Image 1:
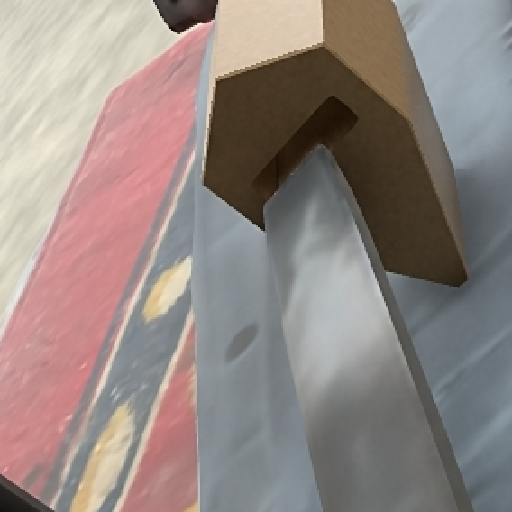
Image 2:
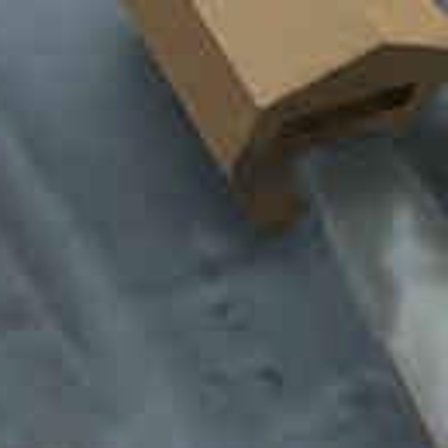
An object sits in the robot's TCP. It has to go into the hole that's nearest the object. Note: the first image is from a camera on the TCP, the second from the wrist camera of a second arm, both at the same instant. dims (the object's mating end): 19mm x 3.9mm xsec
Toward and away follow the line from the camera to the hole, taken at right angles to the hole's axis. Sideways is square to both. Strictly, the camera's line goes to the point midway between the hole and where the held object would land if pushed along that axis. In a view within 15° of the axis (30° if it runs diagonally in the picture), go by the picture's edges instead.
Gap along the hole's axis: 3.8 mm
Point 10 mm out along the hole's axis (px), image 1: x=304, y=181
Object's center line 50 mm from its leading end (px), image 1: x=353, y=374
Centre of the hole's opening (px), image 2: x=344, y=113
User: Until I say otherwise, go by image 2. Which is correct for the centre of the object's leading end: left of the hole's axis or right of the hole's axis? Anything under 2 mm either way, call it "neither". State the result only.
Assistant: Left
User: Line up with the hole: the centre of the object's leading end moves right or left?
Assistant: Right
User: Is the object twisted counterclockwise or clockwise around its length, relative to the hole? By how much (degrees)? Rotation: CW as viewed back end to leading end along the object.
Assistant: Clockwise, 1°
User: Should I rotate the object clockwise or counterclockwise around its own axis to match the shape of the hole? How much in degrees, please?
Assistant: Counterclockwise, 1°
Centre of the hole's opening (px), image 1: x=304, y=152
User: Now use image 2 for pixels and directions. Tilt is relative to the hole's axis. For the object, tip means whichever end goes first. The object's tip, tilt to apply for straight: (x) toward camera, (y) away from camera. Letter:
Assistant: y
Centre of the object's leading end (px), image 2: x=338, y=141
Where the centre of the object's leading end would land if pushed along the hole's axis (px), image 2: x=325, y=121
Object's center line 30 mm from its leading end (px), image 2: x=441, y=330
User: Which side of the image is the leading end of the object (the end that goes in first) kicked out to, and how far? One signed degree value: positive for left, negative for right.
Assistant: -4°
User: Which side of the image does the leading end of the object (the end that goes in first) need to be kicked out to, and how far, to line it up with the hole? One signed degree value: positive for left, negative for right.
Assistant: 4°
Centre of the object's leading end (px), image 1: x=295, y=178
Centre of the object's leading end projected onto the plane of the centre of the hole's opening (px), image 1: x=295, y=167
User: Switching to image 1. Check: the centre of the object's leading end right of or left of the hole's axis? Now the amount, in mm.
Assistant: Left, 1.4 mm
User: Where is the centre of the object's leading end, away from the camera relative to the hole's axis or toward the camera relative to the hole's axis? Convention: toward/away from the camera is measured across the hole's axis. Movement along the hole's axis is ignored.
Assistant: Away
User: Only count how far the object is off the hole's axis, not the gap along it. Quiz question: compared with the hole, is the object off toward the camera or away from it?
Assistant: Away from it
